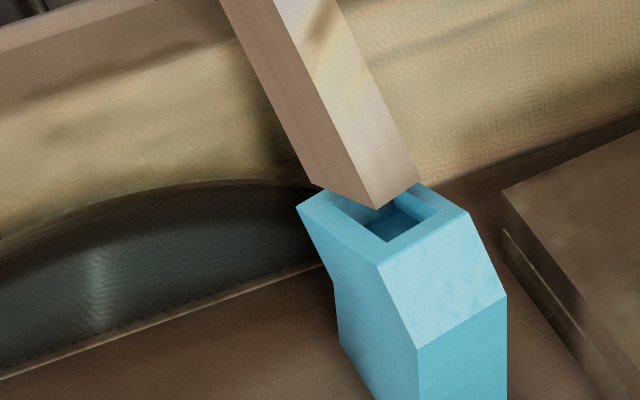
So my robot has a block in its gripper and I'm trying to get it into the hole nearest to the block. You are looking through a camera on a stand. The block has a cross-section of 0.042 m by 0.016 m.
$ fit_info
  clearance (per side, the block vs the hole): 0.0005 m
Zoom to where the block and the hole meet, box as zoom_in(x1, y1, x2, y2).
zoom_in(190, 0, 560, 370)
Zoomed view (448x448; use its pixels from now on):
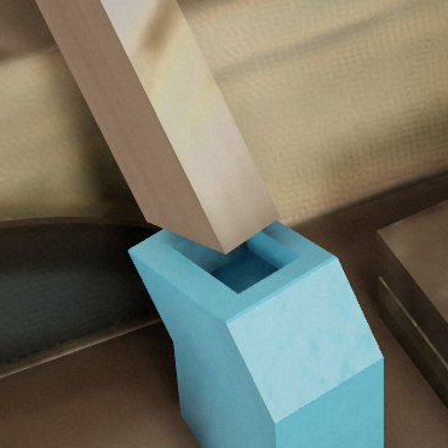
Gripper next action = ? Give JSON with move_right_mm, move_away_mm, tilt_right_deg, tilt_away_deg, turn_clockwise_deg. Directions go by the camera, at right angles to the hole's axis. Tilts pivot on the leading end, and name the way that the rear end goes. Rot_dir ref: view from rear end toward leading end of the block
{"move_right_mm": 1.6, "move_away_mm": -12.4, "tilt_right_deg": 1, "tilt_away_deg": 0, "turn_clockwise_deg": 6}
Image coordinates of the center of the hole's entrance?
(234, 251)
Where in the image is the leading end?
(211, 219)
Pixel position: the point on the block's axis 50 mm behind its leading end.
(122, 38)
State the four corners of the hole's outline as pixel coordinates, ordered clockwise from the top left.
(172, 247), (231, 212), (301, 256), (238, 294)
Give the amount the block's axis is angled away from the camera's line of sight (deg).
68 deg
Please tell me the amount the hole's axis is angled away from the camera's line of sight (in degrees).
67 deg
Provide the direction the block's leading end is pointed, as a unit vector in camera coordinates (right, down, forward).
[0.42, 0.83, 0.38]
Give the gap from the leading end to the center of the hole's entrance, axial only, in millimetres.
4.8 mm
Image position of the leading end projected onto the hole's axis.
(226, 234)
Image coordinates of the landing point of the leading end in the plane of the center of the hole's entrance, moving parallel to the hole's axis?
(219, 236)
